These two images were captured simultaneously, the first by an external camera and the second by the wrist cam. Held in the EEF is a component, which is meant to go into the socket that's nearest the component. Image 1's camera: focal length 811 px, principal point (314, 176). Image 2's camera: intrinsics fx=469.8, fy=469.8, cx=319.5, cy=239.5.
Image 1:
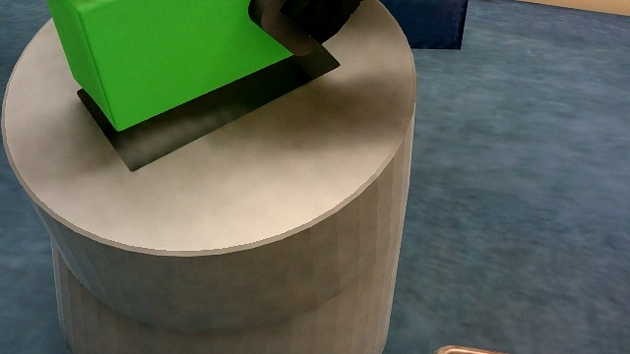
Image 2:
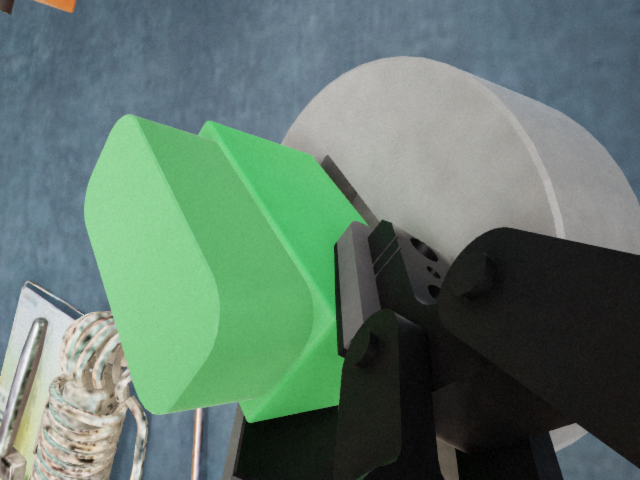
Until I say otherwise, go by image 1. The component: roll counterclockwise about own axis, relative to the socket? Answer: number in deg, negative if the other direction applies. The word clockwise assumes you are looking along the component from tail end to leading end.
0

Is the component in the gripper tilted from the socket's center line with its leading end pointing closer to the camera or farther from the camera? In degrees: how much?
11° closer

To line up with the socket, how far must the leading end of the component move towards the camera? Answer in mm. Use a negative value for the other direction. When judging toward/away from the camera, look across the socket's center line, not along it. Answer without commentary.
+1.2

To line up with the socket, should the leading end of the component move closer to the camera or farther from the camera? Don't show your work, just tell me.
closer
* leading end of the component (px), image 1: (198, 61)
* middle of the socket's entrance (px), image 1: (209, 78)
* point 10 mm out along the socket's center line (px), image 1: (203, 53)
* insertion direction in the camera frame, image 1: [0.05, 0.60, 0.80]
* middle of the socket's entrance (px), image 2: (351, 274)
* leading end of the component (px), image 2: (335, 266)
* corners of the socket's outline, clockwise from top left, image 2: (326, 153), (463, 329), (380, 418), (281, 240)
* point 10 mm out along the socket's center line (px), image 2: (323, 275)
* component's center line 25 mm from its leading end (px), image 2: (264, 258)
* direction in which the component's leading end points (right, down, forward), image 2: [0.68, 0.12, 0.72]
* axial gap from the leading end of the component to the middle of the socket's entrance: 6.1 mm
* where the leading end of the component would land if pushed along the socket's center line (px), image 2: (352, 266)
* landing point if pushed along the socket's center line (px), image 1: (201, 76)
